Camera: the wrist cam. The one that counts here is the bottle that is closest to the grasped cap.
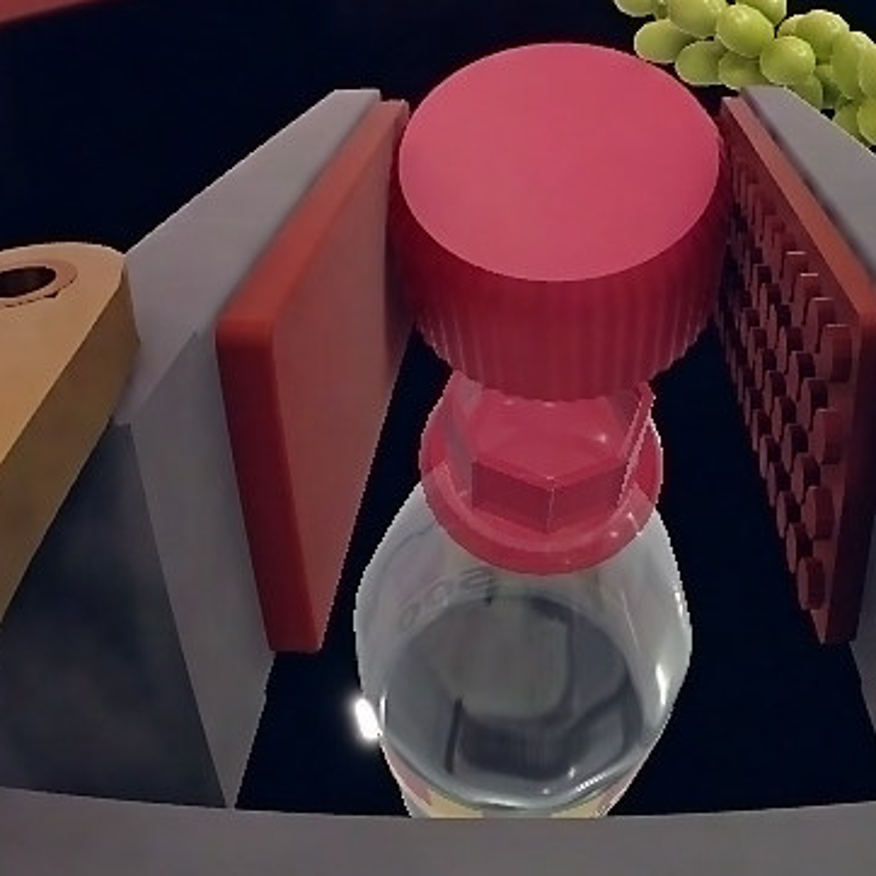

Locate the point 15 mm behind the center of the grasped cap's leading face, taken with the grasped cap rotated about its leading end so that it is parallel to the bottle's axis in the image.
(574, 157)
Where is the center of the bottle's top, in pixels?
(549, 394)
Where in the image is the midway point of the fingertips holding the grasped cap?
(560, 207)
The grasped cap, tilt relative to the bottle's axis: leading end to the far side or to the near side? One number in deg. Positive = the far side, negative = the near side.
1
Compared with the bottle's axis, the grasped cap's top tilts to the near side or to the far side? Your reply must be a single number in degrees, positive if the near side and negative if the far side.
1
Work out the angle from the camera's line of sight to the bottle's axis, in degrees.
31°
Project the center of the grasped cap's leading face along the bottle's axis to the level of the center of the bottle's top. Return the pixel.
(544, 415)
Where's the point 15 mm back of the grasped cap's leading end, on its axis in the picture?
(558, 158)
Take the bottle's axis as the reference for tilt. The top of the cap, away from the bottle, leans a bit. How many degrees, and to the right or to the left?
5° to the left
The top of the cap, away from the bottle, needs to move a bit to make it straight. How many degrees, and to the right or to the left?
5° to the right
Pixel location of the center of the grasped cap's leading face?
(561, 263)
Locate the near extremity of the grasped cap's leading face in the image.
(545, 402)
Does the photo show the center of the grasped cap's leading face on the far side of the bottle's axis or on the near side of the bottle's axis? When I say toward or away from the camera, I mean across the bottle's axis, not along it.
near side
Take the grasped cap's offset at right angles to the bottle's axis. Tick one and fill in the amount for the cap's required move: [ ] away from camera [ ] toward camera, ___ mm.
Away from camera, 2.8 mm
